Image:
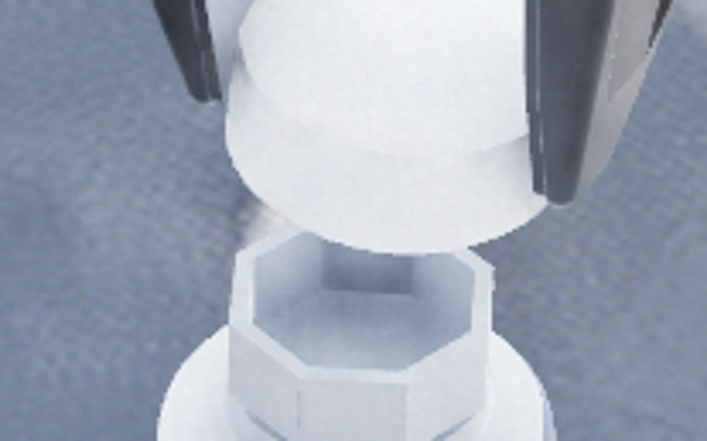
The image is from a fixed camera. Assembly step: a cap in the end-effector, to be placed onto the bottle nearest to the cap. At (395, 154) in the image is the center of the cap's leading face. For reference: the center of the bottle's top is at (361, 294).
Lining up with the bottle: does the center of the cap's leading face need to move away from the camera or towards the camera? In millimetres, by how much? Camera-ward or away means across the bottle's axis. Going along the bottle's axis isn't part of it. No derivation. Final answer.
Towards, 4.6 mm

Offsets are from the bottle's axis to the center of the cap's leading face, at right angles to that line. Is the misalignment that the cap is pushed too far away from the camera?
Yes

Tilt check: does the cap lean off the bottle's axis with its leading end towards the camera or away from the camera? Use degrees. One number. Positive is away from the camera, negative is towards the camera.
-1

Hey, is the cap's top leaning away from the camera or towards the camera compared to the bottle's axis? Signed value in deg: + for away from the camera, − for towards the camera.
1

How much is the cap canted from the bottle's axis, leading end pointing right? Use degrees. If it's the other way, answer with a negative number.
-4
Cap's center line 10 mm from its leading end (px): (407, 55)
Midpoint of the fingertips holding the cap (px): (410, 140)
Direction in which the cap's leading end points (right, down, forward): [-0.10, 0.75, 0.65]
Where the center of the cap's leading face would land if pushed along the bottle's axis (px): (392, 257)
